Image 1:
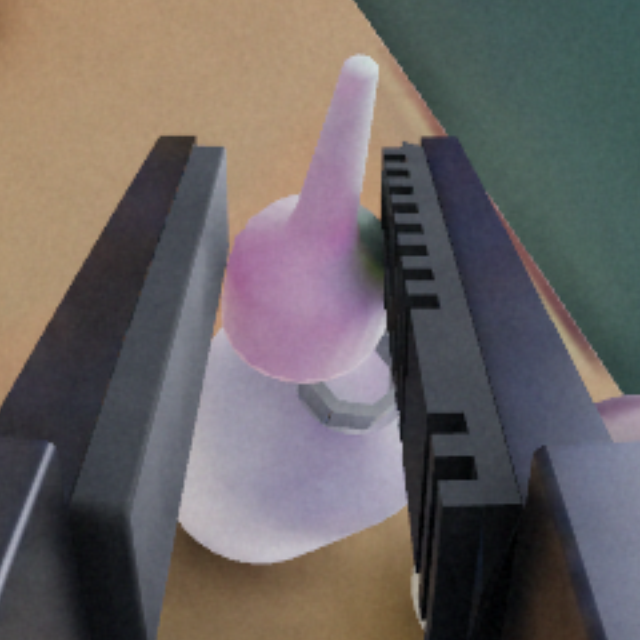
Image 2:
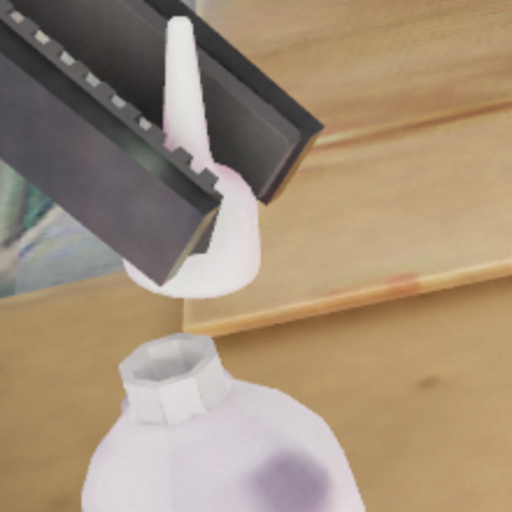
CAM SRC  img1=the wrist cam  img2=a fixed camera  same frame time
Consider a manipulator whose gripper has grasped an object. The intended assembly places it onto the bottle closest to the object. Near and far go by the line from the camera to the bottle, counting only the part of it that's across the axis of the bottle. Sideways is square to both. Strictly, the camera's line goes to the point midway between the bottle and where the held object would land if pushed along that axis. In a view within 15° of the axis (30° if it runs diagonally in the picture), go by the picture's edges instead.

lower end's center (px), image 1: (300, 318)

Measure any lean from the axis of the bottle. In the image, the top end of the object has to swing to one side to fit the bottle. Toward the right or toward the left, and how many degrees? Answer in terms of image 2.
Toward the left, 11°

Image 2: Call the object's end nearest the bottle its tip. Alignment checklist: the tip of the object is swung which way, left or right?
left

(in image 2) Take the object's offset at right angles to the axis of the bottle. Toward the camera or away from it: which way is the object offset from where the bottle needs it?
Away

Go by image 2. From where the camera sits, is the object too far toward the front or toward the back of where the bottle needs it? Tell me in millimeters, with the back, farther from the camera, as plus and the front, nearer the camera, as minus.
+4.8 mm
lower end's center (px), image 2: (192, 267)
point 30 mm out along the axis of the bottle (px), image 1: (416, 256)
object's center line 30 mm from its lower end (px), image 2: (183, 55)
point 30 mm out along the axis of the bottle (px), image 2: (105, 141)
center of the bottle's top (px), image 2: (168, 359)
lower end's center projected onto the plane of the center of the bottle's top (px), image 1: (292, 344)

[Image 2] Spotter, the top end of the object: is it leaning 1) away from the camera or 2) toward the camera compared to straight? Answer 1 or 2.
2
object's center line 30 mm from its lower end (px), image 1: (346, 107)
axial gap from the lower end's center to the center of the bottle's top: 8.7 mm
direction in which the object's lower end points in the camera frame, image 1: [-0.14, 0.66, 0.74]
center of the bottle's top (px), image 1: (358, 362)
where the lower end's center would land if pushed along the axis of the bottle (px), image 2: (209, 328)
